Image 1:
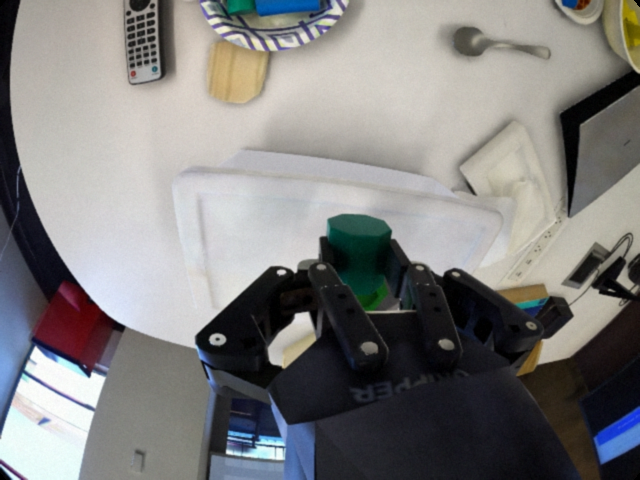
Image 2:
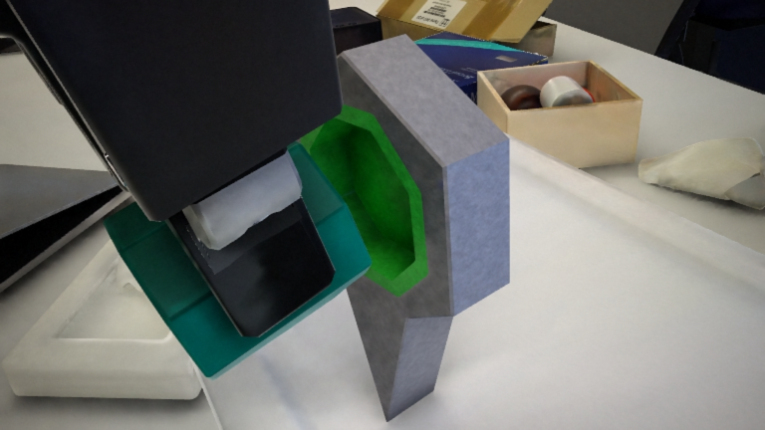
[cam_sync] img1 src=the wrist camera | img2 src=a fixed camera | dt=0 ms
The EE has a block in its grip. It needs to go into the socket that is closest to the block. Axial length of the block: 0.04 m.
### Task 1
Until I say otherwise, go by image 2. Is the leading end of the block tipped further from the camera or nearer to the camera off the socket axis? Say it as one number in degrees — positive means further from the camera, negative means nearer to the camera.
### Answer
-11.7
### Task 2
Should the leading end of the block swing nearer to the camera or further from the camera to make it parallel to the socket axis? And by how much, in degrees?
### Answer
further, 11.7°
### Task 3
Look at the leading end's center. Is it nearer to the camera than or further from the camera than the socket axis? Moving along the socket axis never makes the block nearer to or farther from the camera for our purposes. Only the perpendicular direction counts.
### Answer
nearer
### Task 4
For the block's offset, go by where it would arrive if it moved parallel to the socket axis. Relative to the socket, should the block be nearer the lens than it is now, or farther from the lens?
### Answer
Farther
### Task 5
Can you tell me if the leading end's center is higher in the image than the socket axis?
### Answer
yes
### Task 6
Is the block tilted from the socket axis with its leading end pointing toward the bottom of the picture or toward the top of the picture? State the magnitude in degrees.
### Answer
up, 9.9°
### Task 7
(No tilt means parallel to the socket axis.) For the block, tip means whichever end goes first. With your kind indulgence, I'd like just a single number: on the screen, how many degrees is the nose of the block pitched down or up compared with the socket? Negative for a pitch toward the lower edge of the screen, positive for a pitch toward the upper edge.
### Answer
+9.9°
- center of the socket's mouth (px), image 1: (352, 285)
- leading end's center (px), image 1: (353, 279)
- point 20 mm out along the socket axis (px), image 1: (354, 265)
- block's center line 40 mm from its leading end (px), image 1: (359, 223)
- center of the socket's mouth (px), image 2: (358, 201)
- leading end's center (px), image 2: (318, 202)
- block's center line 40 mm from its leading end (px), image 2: (159, 305)
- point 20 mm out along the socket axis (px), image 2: (287, 232)
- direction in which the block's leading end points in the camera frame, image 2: [0.78, -0.54, 0.32]
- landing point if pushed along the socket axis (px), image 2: (360, 184)
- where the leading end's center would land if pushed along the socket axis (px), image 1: (352, 290)
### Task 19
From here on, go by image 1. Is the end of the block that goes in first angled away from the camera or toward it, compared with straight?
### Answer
toward
